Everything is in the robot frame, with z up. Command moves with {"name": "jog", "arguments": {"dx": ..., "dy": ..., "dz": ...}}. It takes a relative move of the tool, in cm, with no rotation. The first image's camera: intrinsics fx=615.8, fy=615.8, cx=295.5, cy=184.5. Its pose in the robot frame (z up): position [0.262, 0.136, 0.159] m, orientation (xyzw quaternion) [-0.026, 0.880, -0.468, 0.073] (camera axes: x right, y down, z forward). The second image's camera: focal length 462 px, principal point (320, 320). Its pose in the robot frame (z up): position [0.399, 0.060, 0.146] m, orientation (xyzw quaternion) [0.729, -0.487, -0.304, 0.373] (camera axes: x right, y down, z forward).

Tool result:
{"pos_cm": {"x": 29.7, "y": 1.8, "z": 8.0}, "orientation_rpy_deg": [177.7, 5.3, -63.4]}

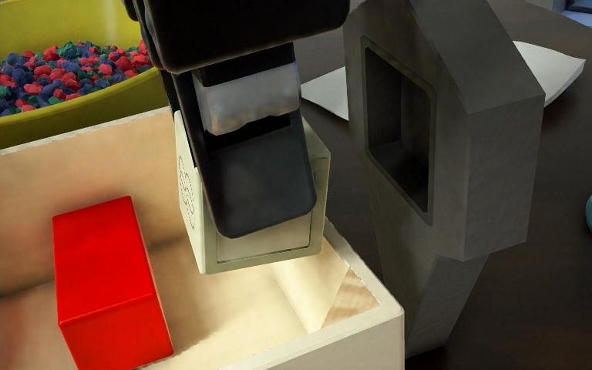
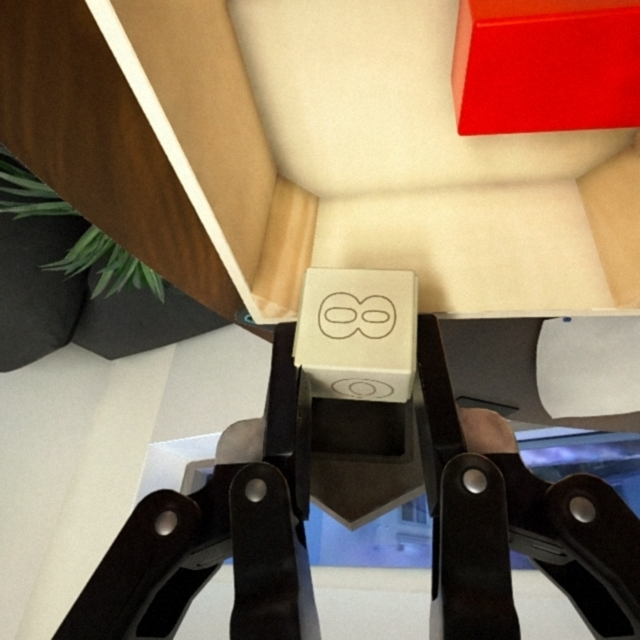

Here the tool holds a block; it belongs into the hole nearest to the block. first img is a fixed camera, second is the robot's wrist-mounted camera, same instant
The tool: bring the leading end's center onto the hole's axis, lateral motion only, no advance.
{"name": "jog", "arguments": {"dx": -0.1, "dy": 0.2, "dz": 0.8}}
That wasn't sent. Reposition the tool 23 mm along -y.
{"name": "jog", "arguments": {"dx": 0.0, "dy": -2.3, "dz": 0.0}}
